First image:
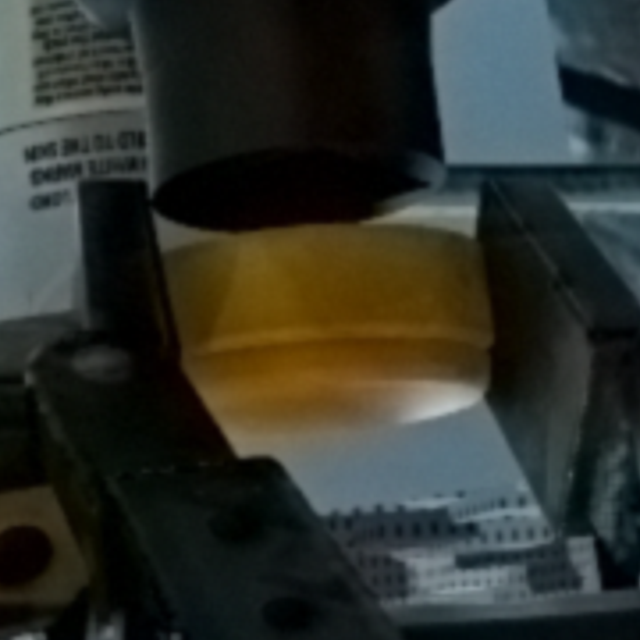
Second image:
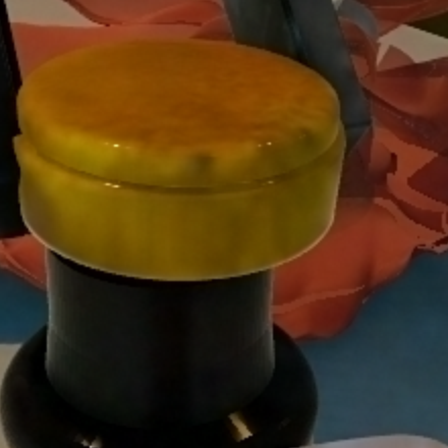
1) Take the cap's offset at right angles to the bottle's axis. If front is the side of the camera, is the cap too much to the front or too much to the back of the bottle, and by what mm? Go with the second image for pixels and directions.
Too much to the front, 5.7 mm.

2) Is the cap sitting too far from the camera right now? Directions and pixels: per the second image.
No

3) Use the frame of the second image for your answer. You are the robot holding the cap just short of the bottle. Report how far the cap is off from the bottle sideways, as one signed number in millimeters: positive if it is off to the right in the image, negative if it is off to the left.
+2.4 mm

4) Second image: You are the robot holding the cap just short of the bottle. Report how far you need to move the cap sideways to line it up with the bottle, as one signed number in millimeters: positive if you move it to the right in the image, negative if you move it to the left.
-2.4 mm

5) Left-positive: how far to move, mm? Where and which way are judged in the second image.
2.4 mm
